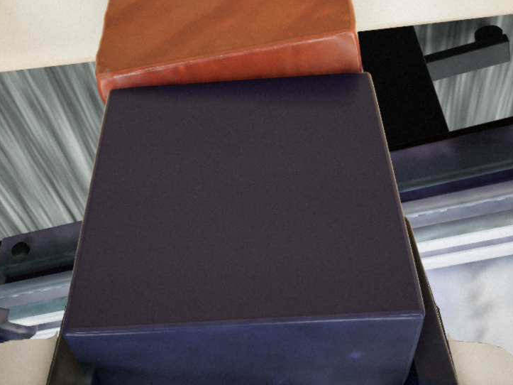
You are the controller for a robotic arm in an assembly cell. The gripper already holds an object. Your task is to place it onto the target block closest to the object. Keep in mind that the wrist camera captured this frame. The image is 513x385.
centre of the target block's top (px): [249, 148]
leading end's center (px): [247, 167]
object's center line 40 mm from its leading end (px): [251, 338]
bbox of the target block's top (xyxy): [89, 27, 375, 233]
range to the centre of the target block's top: 13.1 cm
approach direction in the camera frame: [-0.03, -0.77, 0.64]
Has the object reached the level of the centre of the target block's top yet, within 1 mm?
yes
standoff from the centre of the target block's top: 0.9 mm
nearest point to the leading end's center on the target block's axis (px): [249, 151]
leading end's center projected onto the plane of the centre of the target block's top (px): [247, 164]
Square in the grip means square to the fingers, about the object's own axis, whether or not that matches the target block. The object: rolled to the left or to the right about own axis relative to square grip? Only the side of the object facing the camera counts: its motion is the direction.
left
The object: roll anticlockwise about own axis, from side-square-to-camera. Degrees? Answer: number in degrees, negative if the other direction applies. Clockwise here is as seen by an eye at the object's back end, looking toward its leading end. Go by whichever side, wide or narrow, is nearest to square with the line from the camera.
3.3
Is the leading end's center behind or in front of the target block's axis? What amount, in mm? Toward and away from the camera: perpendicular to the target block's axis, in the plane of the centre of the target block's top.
behind, 5.1 mm
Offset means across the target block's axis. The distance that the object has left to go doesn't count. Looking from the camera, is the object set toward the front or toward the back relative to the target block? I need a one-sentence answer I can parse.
It is set toward the back.
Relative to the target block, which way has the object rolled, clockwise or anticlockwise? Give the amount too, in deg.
clockwise, 9.1 degrees
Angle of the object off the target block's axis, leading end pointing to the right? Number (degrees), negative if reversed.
0.3
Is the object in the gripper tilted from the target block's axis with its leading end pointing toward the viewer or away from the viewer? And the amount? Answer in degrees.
away, 1.3 degrees
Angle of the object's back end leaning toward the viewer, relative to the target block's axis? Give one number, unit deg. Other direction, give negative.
1.3
